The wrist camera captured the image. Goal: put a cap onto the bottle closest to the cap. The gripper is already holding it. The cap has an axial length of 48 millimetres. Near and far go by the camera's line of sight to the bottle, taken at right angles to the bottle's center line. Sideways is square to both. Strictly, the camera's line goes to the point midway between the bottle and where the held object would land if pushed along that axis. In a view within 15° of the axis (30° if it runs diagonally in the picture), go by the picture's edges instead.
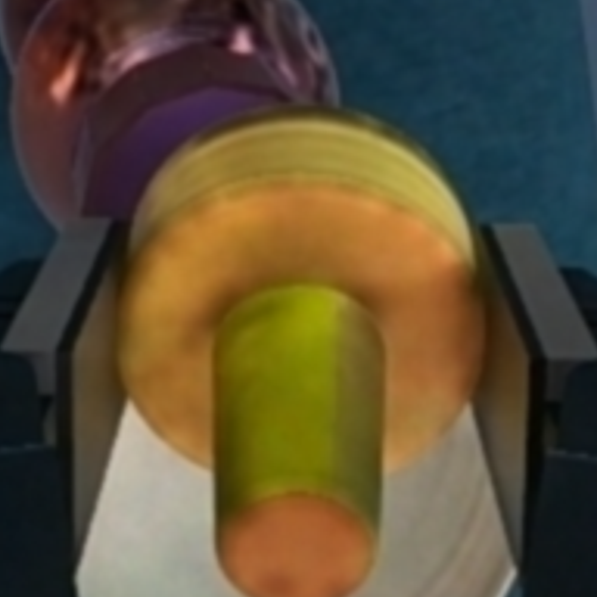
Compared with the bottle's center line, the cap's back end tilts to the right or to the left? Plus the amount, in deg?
left, 15.3°
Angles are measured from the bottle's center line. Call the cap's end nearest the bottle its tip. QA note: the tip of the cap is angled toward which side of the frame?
Right
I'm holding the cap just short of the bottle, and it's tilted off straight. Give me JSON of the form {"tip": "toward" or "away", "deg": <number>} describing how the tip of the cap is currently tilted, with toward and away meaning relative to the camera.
{"tip": "toward", "deg": 2.0}
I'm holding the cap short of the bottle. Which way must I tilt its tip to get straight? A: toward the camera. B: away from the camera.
B
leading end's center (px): (300, 248)
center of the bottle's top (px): (215, 205)
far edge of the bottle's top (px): (266, 312)
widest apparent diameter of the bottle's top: 268 px
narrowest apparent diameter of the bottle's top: 241 px
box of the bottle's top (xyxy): [82, 79, 342, 328]
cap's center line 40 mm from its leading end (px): (297, 490)
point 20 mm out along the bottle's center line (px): (243, 273)
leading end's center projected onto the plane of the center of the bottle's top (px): (273, 197)
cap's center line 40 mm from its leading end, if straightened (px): (398, 434)
